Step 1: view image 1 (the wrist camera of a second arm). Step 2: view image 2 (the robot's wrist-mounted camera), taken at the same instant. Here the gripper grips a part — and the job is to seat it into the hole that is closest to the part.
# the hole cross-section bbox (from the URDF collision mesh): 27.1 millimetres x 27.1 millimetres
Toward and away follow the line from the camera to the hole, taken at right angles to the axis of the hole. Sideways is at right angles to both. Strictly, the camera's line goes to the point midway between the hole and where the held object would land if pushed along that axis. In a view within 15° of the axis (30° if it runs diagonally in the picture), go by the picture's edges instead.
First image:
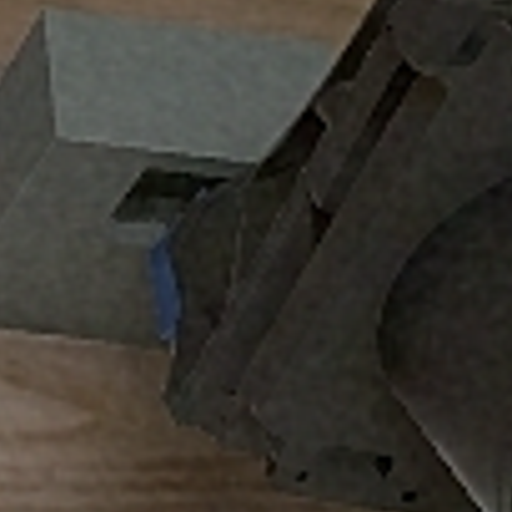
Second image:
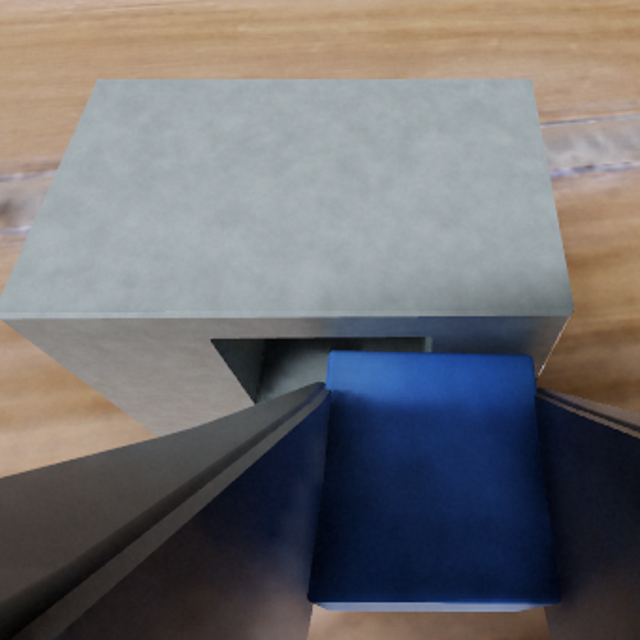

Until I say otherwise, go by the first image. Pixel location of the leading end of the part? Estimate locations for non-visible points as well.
(231,227)

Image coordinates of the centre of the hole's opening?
(177,211)

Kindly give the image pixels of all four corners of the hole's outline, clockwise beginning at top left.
(146,167), (268,183), (208,253), (92,238)

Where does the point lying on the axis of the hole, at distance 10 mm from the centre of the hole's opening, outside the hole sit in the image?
(183,246)

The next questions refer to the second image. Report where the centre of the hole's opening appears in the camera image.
(332,375)

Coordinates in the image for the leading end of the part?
(425,385)

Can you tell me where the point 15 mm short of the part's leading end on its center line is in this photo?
(426,504)

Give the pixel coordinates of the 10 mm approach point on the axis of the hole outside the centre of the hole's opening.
(326,452)

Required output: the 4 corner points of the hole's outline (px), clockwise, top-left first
(208,338), (432,336), (426,403), (255,405)

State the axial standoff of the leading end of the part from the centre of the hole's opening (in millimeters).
1

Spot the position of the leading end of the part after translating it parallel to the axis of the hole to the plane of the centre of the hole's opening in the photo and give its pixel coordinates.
(425,379)

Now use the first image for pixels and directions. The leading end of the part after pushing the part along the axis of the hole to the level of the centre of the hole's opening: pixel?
(231,224)

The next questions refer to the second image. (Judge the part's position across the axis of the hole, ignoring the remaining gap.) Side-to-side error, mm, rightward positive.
13 mm

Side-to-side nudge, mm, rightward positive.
-13 mm

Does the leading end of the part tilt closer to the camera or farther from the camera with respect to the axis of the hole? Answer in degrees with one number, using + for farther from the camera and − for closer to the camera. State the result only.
0.8

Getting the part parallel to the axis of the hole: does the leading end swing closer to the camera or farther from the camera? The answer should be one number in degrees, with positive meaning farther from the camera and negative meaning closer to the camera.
-0.8

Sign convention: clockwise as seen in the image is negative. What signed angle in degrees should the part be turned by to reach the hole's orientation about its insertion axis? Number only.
2.1

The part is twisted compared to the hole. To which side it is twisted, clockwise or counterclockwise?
Clockwise

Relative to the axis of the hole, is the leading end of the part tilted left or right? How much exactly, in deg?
0.9° right

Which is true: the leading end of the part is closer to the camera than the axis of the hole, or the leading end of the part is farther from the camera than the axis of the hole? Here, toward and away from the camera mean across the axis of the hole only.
Farther
